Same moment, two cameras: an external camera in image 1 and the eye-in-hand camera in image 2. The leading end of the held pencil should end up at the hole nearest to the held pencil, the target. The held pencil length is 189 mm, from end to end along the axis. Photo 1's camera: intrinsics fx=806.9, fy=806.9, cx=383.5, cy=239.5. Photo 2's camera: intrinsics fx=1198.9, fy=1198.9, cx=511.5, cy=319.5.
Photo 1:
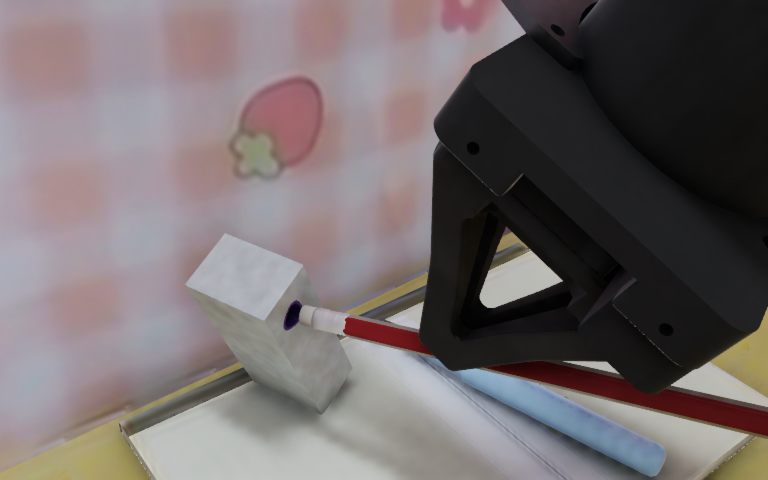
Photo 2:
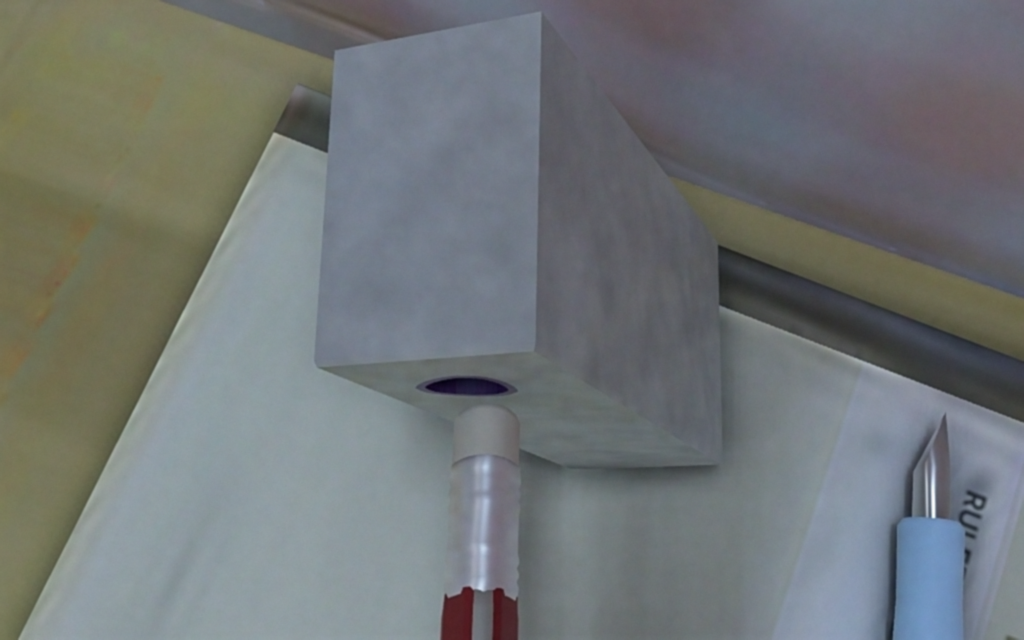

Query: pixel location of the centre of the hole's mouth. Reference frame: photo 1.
(293, 315)

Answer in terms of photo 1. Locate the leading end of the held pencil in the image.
(303, 314)

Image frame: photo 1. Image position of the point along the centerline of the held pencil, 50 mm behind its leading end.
(433, 344)

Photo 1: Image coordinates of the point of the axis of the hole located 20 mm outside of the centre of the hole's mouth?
(342, 337)

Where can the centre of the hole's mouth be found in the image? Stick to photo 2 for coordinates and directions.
(467, 387)

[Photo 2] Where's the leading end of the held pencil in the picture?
(487, 413)

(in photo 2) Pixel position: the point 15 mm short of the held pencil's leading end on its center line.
(482, 556)

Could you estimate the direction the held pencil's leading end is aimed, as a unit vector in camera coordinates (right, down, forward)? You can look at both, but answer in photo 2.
[0.02, -0.89, 0.45]

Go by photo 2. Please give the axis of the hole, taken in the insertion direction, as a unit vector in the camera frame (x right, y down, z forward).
[0.02, -0.97, 0.26]

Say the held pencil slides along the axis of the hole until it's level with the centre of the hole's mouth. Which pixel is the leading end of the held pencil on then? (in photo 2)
(488, 387)

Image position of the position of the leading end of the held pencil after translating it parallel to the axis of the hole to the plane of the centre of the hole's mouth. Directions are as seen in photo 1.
(297, 312)

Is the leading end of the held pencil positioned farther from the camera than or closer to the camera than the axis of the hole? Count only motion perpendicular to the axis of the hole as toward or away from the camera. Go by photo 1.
Farther

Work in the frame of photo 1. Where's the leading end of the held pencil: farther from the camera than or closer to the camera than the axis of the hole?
Farther

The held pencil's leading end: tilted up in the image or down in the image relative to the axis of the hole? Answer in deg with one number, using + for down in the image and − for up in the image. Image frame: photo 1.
8

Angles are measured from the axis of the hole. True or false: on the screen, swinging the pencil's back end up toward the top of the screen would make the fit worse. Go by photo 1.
True

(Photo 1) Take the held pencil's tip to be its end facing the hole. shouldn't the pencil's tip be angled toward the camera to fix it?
yes

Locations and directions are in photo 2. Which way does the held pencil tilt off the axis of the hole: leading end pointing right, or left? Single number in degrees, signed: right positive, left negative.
0
